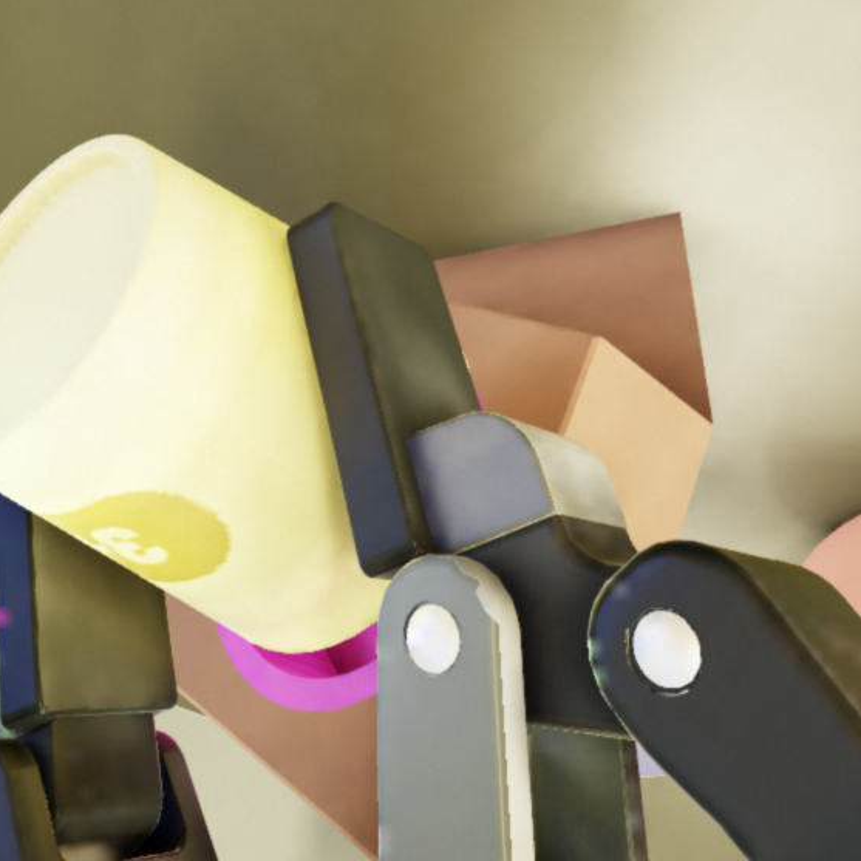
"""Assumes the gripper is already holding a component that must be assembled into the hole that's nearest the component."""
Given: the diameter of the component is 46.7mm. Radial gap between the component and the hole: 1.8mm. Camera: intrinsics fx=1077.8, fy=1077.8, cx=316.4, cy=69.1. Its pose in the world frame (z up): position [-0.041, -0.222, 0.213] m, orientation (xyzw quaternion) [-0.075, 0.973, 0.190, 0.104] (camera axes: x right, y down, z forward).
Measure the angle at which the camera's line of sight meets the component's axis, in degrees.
47.4°
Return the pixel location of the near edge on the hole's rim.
[451, 563]
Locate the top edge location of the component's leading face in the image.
[403, 295]
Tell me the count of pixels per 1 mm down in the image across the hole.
6.6
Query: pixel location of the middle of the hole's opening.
[339, 501]
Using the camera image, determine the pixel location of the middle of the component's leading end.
[326, 455]
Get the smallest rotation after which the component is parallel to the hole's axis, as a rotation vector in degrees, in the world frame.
[-1, 0, 1]
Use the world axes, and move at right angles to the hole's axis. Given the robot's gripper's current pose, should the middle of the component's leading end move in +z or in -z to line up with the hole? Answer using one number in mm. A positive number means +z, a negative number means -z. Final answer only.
-10.5
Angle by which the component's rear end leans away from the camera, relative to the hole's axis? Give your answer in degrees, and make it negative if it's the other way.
-0.1
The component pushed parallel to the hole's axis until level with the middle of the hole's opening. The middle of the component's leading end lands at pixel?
[454, 525]
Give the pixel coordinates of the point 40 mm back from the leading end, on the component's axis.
[94, 319]
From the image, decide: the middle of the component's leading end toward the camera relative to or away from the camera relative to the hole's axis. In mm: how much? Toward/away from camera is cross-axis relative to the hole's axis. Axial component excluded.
toward, 23.3 mm
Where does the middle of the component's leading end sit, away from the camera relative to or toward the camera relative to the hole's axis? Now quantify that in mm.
toward, 23.3 mm
